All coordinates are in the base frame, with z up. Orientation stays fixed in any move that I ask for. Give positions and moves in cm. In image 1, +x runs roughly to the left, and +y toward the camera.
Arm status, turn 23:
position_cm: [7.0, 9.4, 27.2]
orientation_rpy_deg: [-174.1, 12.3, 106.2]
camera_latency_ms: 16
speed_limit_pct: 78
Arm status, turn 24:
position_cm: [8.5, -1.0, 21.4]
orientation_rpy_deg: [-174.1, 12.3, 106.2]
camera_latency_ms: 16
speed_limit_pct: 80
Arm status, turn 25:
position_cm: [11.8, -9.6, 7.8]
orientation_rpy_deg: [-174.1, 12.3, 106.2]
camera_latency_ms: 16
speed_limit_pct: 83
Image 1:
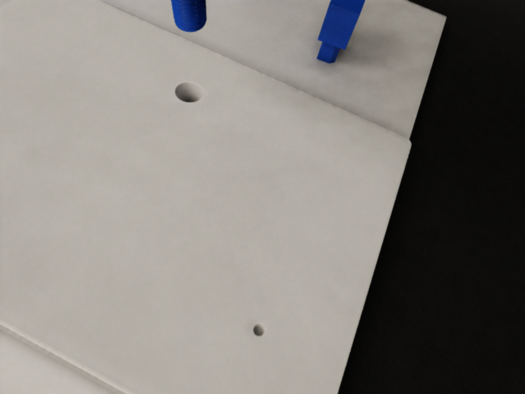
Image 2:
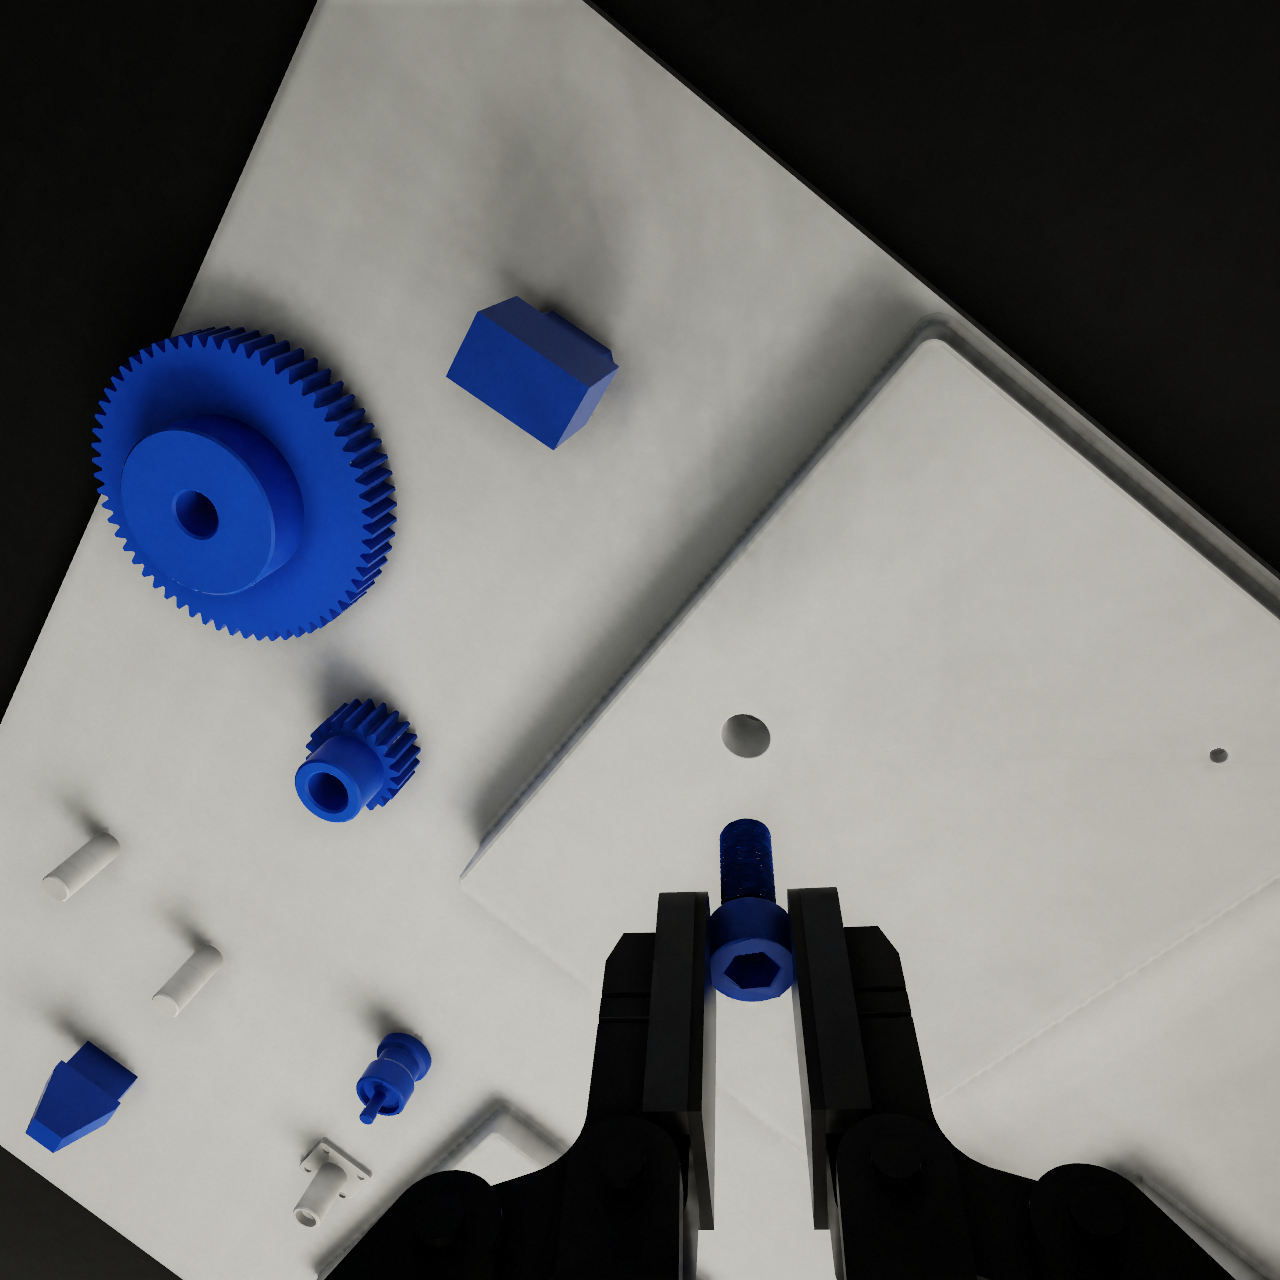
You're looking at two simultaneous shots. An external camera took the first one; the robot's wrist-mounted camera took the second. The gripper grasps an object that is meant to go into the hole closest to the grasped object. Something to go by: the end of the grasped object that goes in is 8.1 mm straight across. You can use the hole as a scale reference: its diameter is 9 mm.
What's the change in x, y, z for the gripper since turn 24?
[3.3, -8.6, -13.6]
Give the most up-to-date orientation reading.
[-174.1, 12.3, 106.2]
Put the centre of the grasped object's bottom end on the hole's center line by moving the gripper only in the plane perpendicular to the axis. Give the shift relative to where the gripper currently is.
[0.1, -0.6, 0.0]
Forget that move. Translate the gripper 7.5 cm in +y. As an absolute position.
[11.8, -2.1, 7.8]
